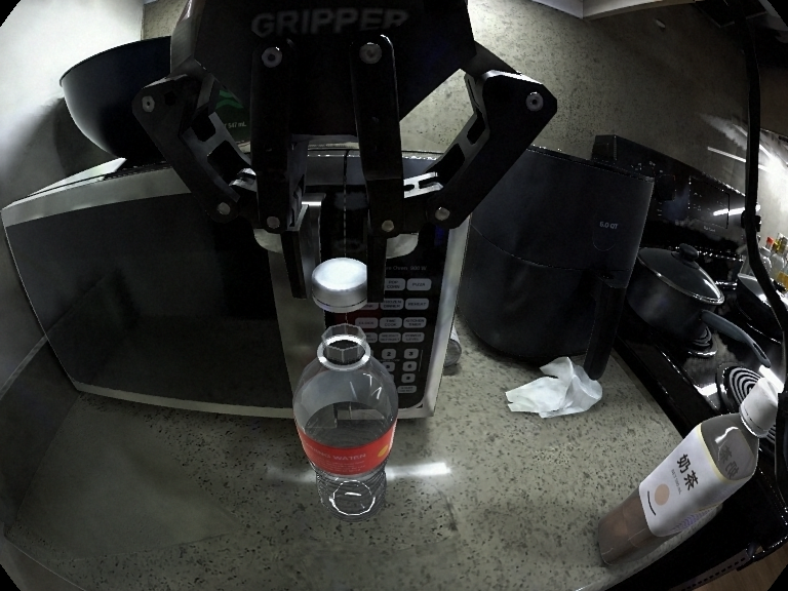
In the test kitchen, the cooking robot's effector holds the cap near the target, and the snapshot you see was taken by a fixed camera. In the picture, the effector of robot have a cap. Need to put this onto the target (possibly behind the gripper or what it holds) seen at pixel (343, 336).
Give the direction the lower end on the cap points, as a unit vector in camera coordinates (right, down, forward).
[-0.05, 0.77, 0.63]
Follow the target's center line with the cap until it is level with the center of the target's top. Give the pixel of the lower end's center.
(343, 336)
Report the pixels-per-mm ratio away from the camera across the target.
1.2
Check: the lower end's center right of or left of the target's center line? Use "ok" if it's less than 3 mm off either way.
ok
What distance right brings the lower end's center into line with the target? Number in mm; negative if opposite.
0
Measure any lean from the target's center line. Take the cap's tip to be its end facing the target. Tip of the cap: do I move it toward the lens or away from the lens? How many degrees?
Toward the lens, 8.1°
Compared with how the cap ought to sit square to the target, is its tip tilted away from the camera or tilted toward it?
Away from the camera
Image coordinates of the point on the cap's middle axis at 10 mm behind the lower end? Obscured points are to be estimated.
(340, 276)
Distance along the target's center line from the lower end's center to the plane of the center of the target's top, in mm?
26 mm
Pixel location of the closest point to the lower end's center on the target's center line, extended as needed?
(342, 293)
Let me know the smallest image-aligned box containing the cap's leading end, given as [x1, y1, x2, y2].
[312, 275, 371, 313]
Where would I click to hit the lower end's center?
(341, 293)
